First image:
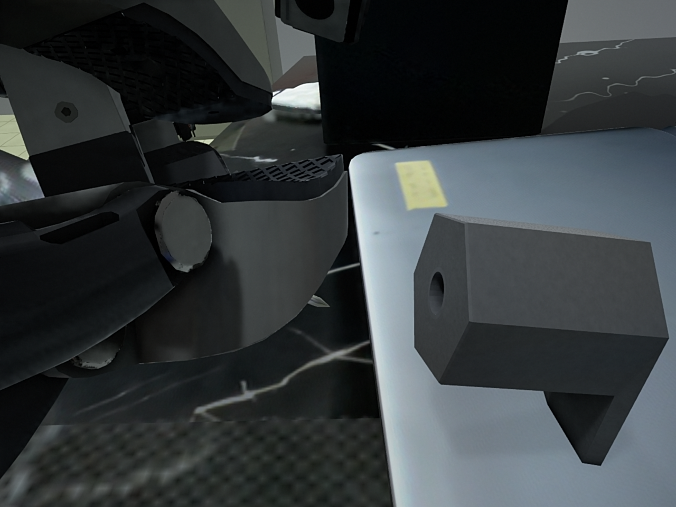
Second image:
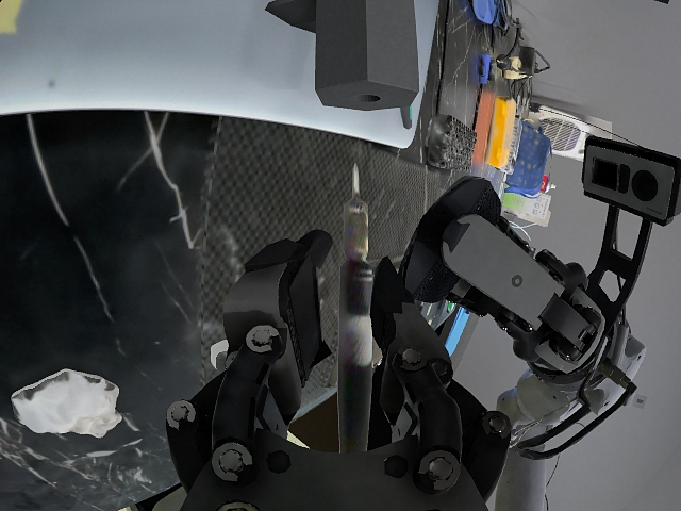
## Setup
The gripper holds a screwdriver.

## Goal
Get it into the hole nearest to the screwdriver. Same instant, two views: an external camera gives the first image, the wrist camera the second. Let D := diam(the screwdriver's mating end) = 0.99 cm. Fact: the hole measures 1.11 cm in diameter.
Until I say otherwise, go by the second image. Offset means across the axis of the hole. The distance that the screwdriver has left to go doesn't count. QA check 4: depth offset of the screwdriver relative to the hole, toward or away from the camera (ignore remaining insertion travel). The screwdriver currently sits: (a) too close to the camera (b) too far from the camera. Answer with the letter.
b

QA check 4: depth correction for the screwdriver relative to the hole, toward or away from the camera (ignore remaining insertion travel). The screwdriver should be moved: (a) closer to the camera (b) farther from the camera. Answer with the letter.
a

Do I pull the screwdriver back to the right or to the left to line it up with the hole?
right

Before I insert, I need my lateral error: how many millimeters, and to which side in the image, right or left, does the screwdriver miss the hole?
4.9 mm, left

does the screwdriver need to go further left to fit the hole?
no

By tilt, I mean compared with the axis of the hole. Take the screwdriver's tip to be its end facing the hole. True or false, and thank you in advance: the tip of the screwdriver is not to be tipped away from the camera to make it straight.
True

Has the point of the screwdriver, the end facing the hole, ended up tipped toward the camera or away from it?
Away from it

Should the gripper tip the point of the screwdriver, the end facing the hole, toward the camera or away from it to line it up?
Toward the camera
